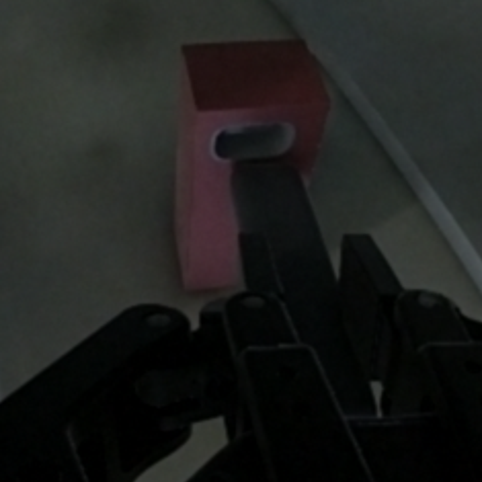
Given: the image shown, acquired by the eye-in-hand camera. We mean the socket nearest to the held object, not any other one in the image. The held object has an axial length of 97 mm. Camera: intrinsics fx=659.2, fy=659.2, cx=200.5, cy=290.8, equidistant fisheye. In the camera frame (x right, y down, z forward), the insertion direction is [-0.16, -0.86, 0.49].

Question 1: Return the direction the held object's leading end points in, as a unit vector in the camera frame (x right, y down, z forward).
[-0.11, -0.75, 0.65]
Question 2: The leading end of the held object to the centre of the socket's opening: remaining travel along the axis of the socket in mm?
2.6 mm
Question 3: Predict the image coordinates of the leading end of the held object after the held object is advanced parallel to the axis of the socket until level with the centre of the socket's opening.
[260, 168]
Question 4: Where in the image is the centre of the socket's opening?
[253, 141]
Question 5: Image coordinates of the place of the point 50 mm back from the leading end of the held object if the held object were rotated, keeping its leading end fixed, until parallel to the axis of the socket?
[299, 306]
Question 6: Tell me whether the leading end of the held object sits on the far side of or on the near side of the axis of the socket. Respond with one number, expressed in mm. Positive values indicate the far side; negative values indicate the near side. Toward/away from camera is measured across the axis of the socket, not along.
14.1
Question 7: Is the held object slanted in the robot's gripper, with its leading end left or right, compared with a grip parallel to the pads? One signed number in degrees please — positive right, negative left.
-6
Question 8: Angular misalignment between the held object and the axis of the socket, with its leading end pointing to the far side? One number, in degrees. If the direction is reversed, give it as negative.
11
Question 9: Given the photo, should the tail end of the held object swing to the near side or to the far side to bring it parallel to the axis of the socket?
Far side
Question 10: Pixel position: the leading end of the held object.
[262, 174]
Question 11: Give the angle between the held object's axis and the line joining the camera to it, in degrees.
41 degrees
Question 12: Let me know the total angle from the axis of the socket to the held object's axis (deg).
11 degrees
